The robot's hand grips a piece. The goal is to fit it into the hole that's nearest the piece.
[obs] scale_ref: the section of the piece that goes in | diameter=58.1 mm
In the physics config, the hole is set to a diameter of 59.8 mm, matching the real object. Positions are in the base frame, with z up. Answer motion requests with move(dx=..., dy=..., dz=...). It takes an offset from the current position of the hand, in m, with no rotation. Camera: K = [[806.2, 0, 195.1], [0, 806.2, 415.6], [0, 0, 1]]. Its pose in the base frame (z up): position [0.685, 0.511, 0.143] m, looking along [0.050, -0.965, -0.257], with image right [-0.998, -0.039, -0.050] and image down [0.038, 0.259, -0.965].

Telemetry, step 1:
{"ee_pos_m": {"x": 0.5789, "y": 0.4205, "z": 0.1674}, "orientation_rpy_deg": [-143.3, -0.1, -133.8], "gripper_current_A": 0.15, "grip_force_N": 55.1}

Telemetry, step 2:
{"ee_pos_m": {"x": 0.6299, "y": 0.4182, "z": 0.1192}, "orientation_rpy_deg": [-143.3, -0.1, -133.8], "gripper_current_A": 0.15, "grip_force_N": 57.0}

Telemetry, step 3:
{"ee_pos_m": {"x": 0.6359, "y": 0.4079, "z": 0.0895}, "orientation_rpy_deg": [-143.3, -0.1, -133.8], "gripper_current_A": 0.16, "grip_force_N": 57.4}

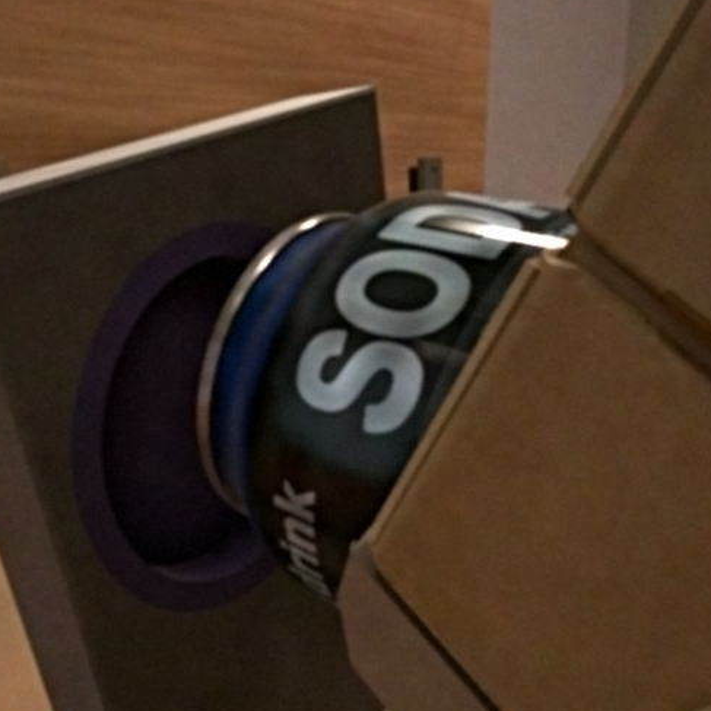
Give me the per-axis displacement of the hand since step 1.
{"x": 0.0570, "y": -0.0126, "z": -0.0779}
